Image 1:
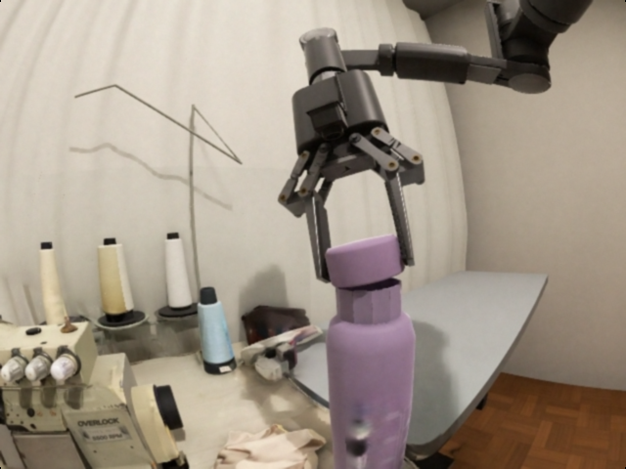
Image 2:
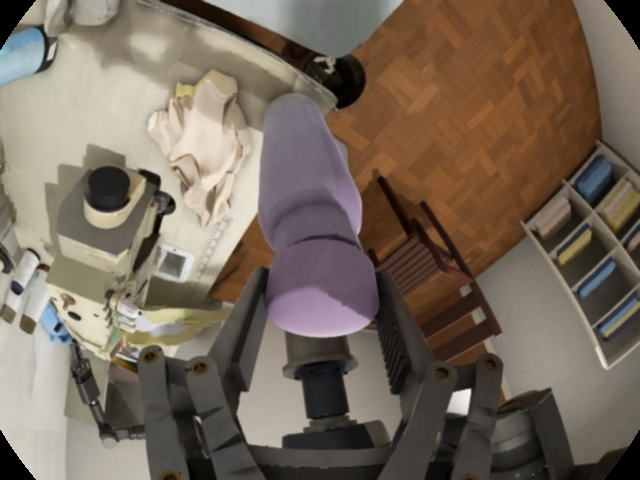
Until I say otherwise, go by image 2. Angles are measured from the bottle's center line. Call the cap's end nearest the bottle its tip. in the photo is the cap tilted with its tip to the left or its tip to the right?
right

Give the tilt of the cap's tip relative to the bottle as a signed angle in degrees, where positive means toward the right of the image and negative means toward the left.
+9.0°

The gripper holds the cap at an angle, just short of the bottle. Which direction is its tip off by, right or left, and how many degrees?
Right, 9.0 degrees
